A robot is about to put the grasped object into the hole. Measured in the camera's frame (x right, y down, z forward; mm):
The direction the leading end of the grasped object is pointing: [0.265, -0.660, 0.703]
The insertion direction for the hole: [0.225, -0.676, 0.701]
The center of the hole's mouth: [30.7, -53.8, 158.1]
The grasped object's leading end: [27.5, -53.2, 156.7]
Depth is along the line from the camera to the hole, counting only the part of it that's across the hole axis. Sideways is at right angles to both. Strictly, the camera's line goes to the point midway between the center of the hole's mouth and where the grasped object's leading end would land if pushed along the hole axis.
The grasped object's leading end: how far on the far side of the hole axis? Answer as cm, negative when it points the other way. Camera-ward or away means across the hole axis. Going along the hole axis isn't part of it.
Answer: -0.04

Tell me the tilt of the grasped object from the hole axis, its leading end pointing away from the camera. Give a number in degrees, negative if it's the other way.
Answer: 1

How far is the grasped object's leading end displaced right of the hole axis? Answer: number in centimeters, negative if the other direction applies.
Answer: -0.28

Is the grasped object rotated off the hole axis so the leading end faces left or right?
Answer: right
